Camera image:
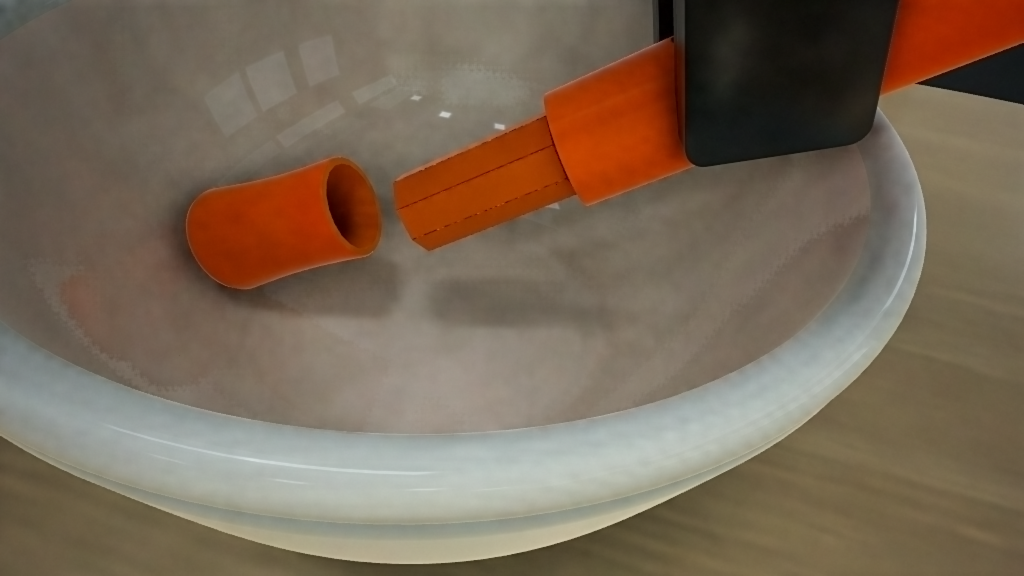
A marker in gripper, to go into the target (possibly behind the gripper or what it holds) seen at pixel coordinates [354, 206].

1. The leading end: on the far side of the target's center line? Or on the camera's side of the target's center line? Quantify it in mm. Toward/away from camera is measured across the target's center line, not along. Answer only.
Camera's side, 1 mm

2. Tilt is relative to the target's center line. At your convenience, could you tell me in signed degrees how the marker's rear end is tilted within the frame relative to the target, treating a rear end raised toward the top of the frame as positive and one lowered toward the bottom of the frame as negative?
+7°

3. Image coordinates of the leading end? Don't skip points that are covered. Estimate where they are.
(416,212)

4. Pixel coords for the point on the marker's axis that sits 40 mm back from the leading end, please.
(650,116)

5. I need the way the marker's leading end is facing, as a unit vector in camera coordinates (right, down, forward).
[-0.90, 0.31, 0.31]

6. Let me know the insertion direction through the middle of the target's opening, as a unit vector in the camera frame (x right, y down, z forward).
[-0.93, 0.19, 0.32]

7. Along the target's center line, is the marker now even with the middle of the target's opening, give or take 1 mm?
No

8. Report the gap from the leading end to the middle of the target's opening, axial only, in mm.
12 mm

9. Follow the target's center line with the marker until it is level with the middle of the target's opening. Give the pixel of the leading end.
(357,228)
